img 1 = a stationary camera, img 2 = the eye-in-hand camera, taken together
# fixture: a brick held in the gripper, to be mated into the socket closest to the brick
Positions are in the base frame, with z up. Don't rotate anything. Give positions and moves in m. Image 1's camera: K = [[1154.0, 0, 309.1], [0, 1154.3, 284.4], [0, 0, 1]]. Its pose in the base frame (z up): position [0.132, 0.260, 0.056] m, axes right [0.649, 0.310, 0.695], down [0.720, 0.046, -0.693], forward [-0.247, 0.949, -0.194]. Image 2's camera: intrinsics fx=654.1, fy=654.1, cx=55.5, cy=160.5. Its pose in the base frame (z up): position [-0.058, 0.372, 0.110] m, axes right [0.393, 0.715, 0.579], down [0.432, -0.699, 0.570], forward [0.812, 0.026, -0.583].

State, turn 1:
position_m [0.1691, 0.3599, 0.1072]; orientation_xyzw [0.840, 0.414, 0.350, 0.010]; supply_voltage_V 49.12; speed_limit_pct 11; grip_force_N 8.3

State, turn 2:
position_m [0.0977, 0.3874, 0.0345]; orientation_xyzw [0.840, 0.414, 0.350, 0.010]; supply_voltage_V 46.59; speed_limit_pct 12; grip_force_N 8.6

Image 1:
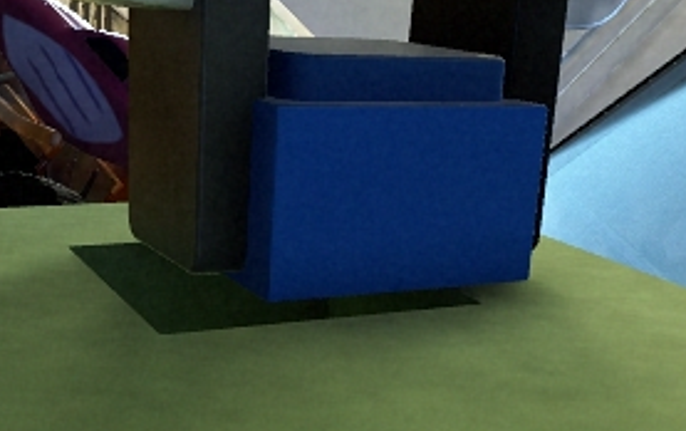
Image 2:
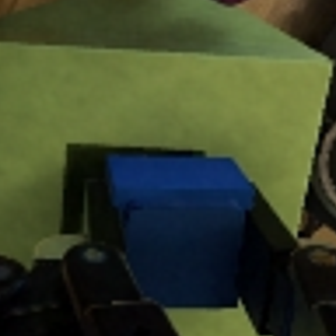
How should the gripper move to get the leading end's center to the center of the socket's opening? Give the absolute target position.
[0.0950, 0.3815, 0.0281]

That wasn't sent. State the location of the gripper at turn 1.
[0.1691, 0.3599, 0.1072]

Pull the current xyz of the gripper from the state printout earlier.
[0.0977, 0.3874, 0.0345]
